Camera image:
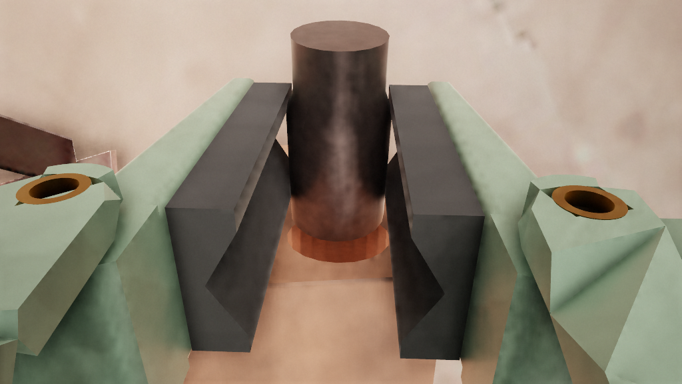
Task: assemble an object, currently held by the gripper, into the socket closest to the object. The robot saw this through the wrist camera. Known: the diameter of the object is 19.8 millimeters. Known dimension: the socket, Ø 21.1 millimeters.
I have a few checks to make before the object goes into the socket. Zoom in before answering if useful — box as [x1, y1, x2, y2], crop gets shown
[160, 10, 500, 350]
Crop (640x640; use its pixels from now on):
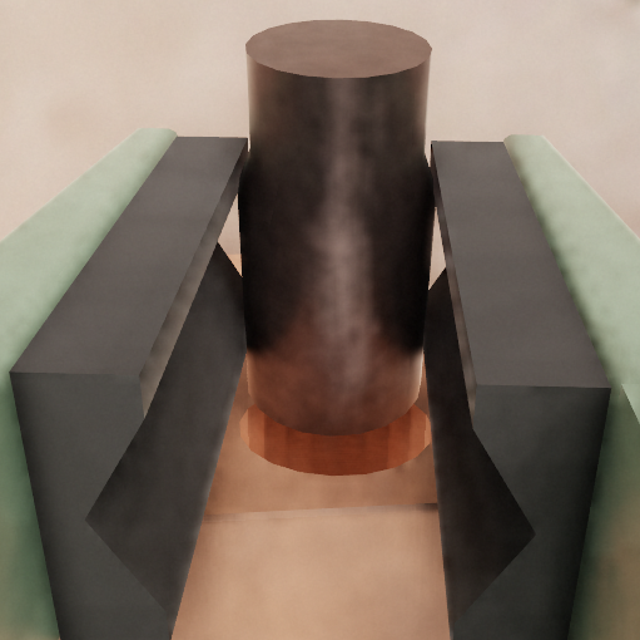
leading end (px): (334, 378)
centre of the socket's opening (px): (336, 425)
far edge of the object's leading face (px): (335, 329)
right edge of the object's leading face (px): (420, 380)
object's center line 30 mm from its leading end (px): (337, 130)
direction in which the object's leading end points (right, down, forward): [-0.02, 0.82, 0.58]
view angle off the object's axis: 52°
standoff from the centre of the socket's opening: 3.0 mm
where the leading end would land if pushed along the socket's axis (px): (333, 401)
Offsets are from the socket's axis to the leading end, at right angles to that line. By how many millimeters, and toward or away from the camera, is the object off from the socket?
5.7 mm away from the camera.
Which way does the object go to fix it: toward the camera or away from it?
Toward the camera, 5.7 mm.
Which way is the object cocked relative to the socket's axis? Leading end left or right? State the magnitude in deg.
0°
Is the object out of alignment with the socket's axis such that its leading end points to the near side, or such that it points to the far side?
far side
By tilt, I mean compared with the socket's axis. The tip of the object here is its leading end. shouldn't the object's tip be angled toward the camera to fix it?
yes
